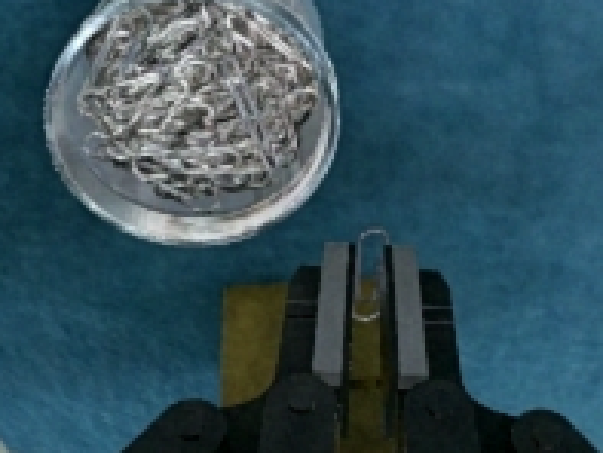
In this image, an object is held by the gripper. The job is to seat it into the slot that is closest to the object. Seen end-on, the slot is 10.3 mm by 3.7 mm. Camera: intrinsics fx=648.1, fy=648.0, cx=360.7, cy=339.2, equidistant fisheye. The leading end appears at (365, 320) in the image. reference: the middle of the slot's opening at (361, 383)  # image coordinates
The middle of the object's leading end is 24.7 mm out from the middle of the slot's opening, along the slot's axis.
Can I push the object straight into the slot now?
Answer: Yes. It's lined up and straight, so slide it straight in.
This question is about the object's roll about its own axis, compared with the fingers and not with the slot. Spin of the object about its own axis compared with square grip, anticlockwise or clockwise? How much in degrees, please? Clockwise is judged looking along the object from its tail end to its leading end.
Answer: Can't tell exactly from this view: somewhere between 3° clockwise and 30° anticlockwise. I'd look again from closer, or from another side.
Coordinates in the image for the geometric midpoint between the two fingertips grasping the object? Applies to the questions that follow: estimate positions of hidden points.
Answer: (367, 295)
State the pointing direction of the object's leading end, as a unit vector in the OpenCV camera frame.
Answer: [-0.04, 0.65, 0.76]
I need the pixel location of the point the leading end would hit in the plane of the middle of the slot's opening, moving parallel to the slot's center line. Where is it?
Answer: (361, 382)
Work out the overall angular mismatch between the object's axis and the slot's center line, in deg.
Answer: 2°
